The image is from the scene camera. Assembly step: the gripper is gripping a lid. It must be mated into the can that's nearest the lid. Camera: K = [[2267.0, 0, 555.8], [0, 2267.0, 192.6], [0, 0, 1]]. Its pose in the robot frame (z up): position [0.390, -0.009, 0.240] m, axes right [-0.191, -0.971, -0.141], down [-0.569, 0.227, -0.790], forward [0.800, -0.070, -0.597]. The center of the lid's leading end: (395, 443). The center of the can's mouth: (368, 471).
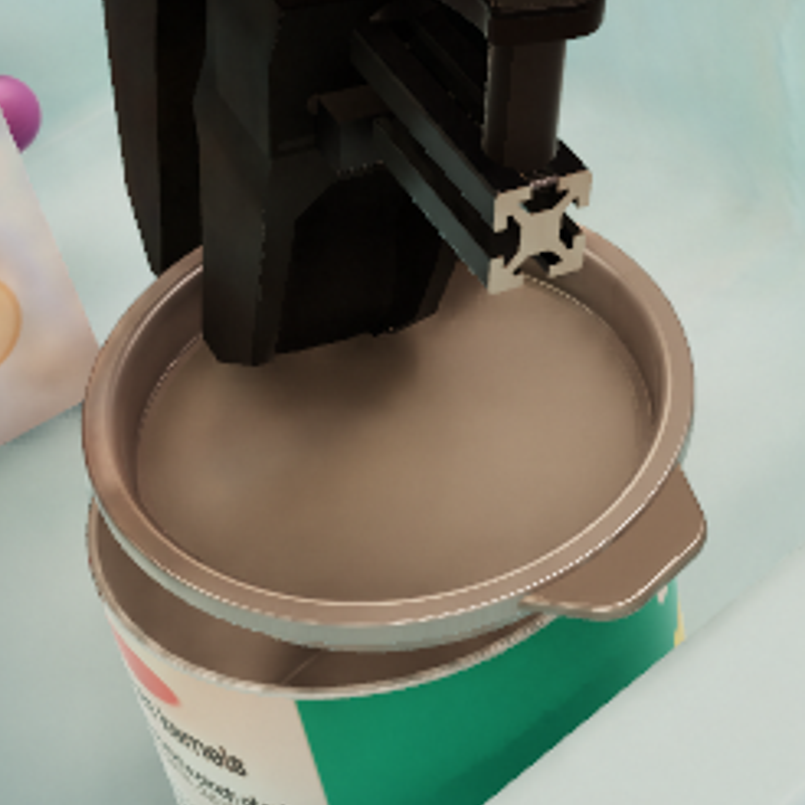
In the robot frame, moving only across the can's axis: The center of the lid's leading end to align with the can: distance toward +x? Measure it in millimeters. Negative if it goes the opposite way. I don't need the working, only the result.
0.8

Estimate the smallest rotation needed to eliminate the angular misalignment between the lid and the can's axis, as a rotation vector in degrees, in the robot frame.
[-5, 4, 0]

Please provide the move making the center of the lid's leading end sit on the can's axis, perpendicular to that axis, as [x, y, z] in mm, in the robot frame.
[0.8, 3.5, 0.0]

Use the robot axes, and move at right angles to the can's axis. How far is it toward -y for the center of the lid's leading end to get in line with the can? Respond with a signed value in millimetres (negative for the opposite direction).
-3.5

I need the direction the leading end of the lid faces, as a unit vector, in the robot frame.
[0.07, 0.08, -0.99]

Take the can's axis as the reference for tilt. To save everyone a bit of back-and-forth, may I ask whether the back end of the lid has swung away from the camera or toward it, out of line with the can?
Toward

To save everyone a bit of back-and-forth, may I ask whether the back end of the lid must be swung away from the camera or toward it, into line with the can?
Away

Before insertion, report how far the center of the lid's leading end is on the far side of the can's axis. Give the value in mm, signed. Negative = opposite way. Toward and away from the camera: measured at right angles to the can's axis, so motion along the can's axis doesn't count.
-1.0

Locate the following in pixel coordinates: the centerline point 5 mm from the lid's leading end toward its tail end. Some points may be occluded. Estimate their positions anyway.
(390, 409)

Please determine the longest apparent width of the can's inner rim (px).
554

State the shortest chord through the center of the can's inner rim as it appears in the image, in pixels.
375

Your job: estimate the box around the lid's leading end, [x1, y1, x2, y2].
[133, 267, 659, 654]

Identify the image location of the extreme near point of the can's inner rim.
(418, 672)

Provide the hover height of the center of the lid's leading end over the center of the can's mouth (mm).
3.7

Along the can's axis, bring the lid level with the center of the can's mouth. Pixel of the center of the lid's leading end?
(401, 468)

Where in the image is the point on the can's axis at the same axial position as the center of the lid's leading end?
(361, 446)
